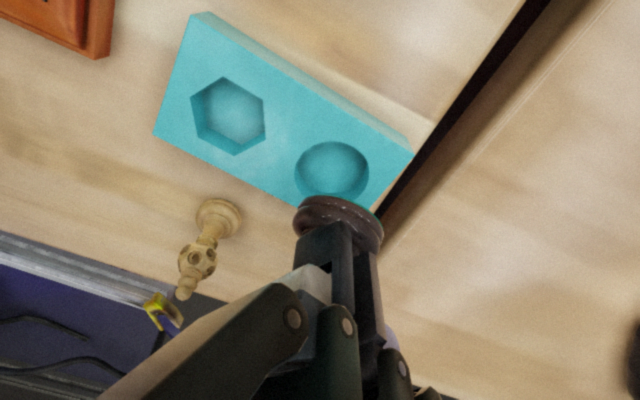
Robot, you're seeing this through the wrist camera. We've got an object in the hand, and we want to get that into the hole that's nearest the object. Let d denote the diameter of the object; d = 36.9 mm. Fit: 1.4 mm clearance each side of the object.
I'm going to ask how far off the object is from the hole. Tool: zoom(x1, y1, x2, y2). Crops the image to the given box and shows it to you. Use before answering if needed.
zoom(230, 80, 450, 300)
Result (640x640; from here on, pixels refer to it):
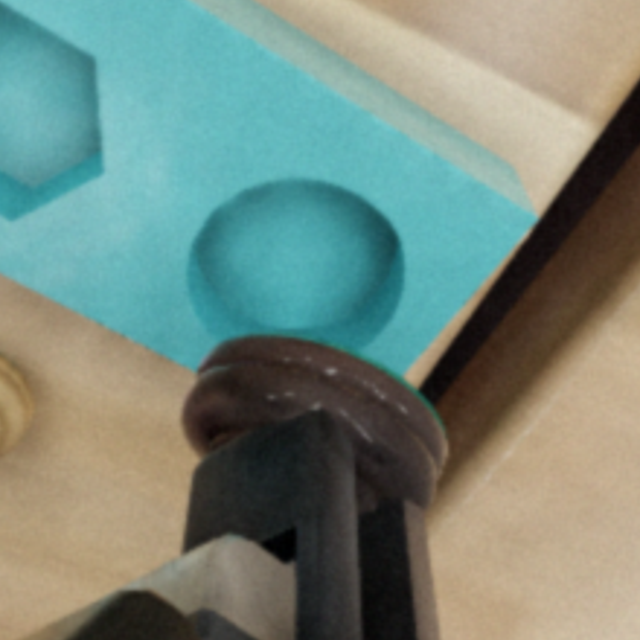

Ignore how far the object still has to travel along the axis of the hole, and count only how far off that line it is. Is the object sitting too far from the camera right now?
No

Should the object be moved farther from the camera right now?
Yes

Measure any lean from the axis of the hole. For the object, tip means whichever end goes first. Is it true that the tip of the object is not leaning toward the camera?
No

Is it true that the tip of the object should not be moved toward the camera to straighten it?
Yes

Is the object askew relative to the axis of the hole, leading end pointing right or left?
right
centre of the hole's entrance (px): (295,279)
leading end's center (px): (323,407)
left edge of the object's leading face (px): (205,369)
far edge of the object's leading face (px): (338,470)
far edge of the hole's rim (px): (297,370)
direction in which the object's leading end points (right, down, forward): [0.38, -0.78, 0.50]
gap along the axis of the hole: 43 mm
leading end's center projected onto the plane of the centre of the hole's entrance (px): (319,263)
